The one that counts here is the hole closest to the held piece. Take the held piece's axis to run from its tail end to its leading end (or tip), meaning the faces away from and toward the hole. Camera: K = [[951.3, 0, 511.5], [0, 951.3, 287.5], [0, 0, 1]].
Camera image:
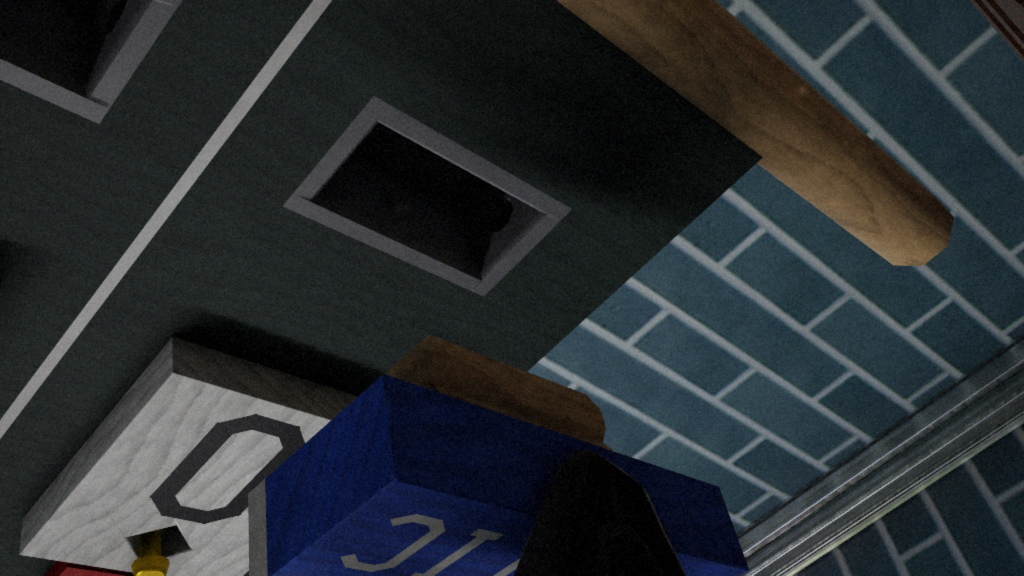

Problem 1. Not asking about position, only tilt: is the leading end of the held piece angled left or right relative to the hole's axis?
right

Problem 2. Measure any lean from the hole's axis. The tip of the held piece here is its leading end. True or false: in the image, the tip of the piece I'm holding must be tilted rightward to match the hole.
False

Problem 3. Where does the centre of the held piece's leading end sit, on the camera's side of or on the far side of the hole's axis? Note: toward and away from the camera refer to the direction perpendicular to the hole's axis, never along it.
far side

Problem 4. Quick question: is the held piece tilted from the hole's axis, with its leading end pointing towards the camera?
yes

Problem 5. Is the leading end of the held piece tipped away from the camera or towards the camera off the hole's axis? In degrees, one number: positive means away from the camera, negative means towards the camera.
-3.3

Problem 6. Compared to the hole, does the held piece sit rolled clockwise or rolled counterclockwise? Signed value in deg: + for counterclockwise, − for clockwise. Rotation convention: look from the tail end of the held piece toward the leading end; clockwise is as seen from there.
1.0

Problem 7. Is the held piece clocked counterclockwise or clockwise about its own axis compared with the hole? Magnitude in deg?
counterclockwise, 1.0°

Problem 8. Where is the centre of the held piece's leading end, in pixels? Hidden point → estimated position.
[484, 388]

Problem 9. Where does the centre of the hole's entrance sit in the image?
[434, 207]

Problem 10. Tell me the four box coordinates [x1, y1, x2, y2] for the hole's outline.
[312, 121, 545, 278]

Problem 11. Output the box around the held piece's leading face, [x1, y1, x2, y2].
[368, 330, 589, 436]

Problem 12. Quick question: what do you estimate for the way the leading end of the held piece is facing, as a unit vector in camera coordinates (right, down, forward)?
[-0.19, -0.75, 0.63]

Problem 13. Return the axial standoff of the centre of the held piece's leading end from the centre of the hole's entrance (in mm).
36 mm

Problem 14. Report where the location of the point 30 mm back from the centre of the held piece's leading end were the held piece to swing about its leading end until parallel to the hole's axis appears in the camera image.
[530, 536]

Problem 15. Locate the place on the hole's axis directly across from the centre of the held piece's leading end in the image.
[478, 343]

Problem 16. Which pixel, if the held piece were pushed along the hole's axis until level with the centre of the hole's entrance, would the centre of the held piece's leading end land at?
[442, 253]
